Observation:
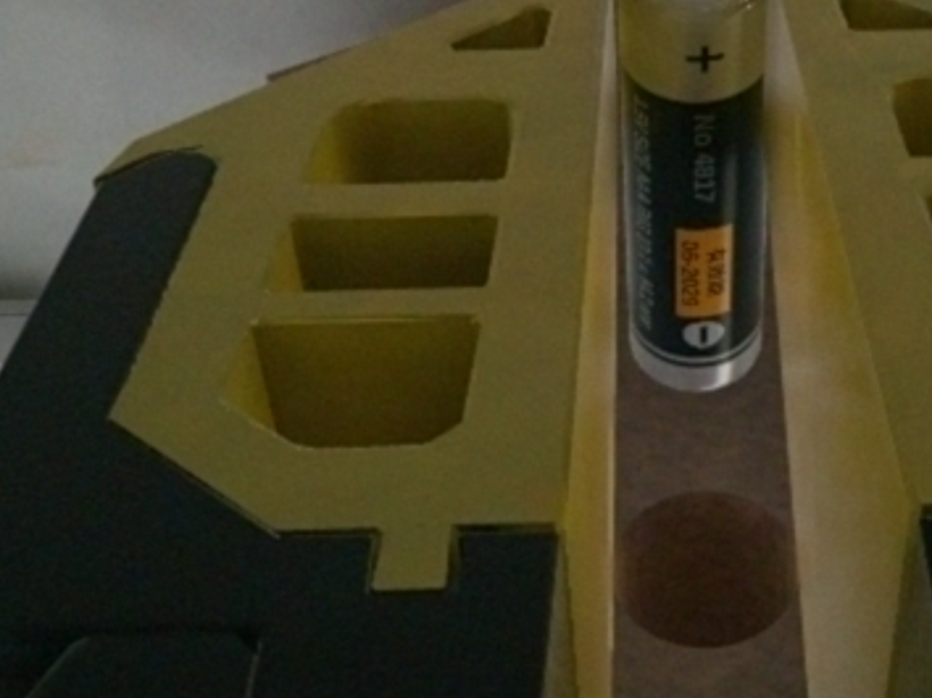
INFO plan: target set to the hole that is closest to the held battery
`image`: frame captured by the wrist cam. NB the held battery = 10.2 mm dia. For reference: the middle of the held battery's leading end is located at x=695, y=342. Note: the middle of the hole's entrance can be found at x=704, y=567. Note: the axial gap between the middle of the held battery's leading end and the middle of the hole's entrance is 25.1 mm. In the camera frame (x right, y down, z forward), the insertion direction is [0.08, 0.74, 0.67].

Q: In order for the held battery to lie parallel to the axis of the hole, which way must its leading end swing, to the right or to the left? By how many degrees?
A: 2° right

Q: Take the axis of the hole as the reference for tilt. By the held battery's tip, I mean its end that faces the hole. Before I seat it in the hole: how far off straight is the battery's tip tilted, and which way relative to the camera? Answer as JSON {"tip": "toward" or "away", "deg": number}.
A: {"tip": "away", "deg": 5}

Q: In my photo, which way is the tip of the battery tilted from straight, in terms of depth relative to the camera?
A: Away from the camera

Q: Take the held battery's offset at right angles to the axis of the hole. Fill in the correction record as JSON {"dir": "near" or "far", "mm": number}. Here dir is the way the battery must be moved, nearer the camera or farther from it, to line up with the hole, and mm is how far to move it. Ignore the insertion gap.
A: {"dir": "near", "mm": 3.2}
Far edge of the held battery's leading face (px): x=693, y=291
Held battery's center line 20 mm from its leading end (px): x=695, y=175
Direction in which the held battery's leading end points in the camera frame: [0.05, 0.68, 0.73]
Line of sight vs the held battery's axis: 36°
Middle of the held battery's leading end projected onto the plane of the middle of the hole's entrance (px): x=704, y=536
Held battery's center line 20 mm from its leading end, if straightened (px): x=686, y=158
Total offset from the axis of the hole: 3.2 mm
